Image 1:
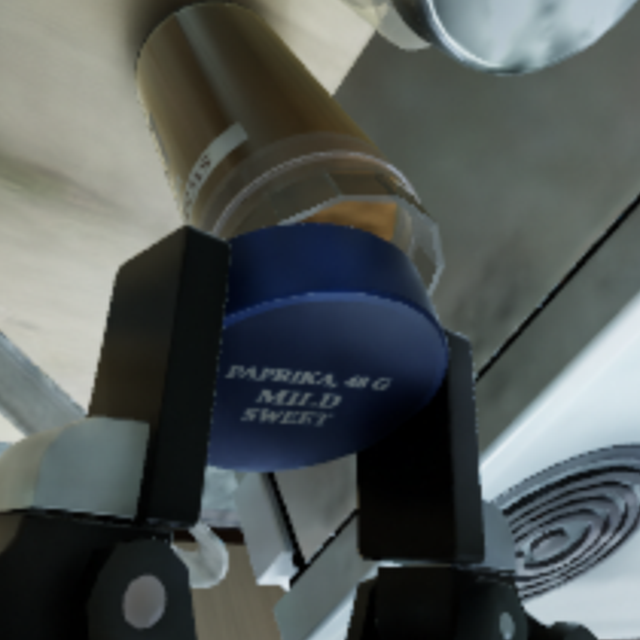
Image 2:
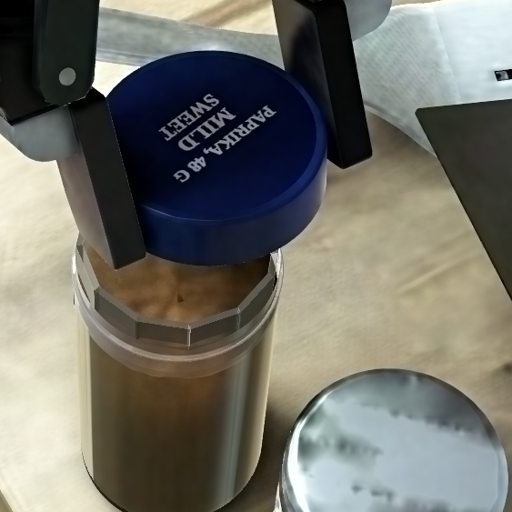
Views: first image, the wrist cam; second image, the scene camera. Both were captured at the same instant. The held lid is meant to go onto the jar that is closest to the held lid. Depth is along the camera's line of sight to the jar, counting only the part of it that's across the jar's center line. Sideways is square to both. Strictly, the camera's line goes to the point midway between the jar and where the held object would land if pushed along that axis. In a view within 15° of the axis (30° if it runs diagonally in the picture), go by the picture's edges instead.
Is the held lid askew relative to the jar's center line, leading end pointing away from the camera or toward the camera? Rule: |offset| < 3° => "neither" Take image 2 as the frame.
Toward
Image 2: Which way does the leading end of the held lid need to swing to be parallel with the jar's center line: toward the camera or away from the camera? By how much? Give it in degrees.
Away, 9°
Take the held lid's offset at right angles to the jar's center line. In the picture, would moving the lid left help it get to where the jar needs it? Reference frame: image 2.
Yes
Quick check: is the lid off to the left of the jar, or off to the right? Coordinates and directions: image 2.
It's off to the right.
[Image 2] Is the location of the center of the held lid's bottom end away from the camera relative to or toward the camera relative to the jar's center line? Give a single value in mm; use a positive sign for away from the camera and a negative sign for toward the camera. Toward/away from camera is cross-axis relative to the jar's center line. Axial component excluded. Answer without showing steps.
11
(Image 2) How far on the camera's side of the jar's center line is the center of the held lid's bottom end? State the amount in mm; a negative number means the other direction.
-11
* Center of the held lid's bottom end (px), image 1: [285, 329]
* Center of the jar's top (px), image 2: [179, 237]
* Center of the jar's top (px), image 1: [339, 291]
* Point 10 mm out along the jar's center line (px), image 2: [180, 213]
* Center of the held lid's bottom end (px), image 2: [210, 175]
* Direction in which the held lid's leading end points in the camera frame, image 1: [-0.17, -0.68, 0.72]
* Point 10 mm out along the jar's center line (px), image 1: [360, 328]
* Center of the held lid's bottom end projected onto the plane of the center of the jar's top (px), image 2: [208, 192]
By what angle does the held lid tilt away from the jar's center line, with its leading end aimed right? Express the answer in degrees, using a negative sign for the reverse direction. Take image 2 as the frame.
3
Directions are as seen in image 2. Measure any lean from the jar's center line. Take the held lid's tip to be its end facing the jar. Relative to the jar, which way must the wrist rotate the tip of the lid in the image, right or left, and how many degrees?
Left, 3 degrees
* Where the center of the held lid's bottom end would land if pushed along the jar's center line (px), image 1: [273, 303]
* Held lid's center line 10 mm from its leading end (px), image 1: [296, 377]
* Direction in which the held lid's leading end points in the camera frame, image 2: [-0.02, 0.70, 0.72]
